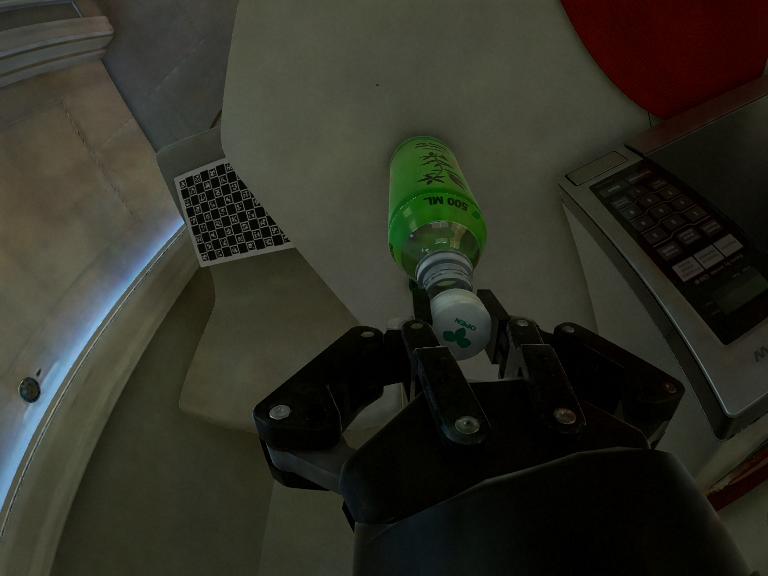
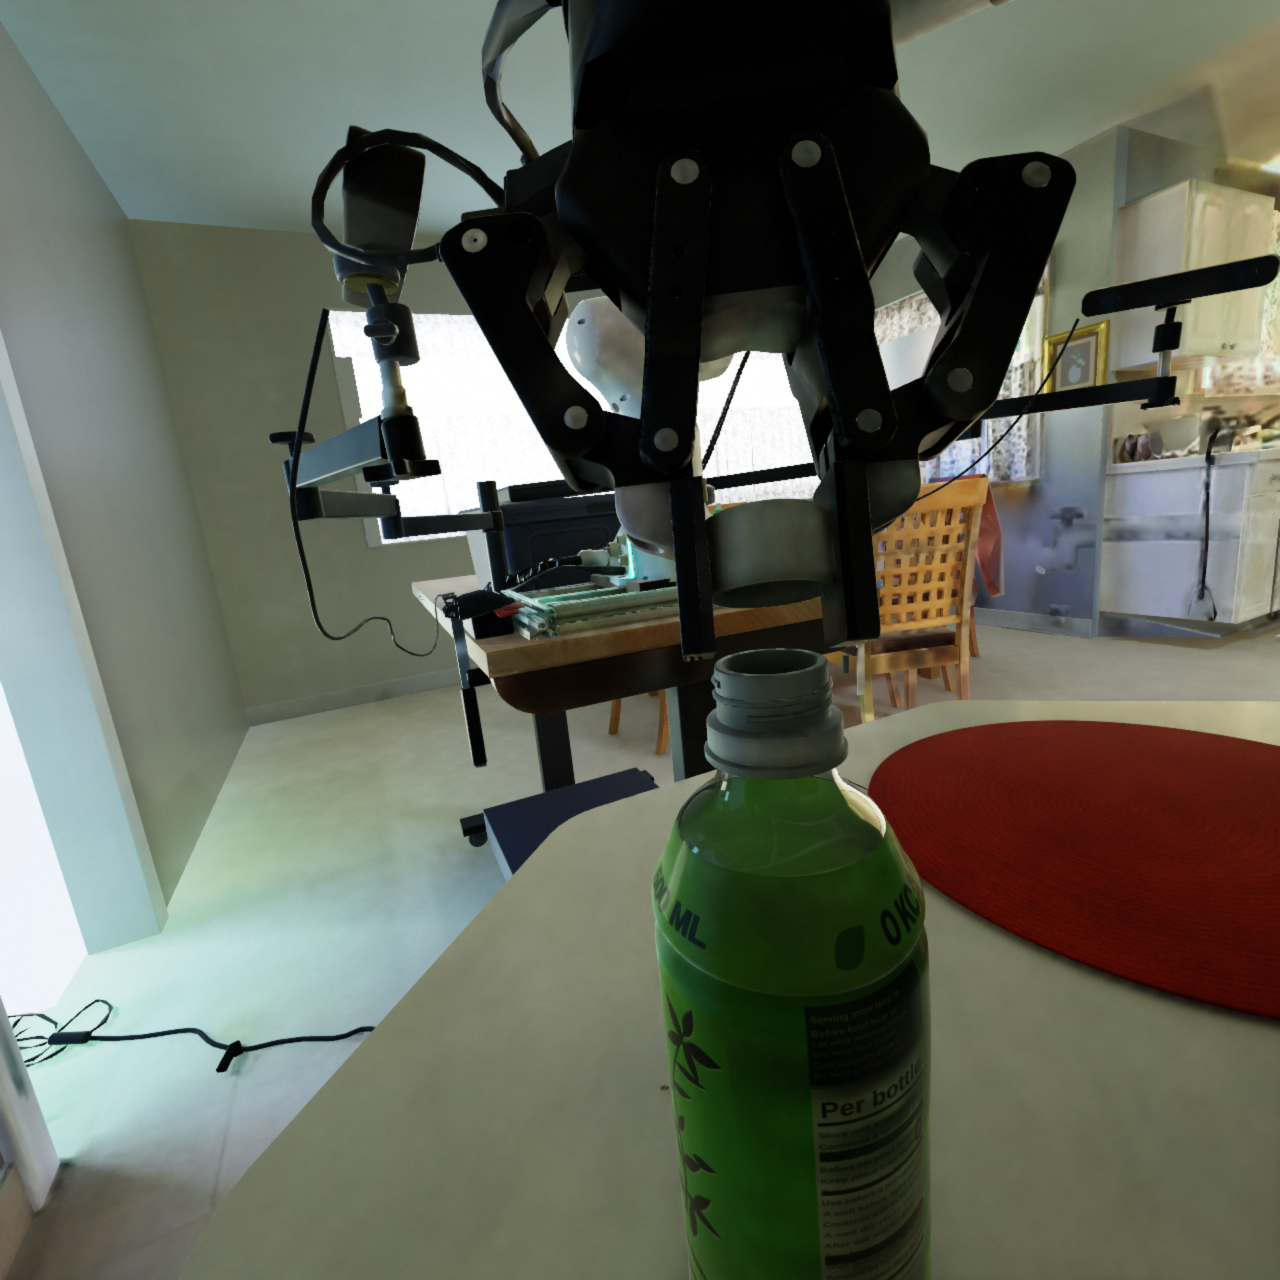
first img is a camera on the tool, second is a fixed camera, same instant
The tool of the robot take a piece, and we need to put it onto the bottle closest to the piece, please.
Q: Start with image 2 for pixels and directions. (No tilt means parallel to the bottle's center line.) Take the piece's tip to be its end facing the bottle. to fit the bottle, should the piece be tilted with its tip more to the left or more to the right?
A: left

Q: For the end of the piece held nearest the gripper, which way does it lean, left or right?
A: left

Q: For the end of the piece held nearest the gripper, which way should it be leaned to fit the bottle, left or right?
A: right

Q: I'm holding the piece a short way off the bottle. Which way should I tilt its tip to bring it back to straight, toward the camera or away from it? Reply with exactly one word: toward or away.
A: away

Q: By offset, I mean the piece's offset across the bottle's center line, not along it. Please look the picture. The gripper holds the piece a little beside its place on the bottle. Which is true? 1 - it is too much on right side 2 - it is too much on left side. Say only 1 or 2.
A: 1
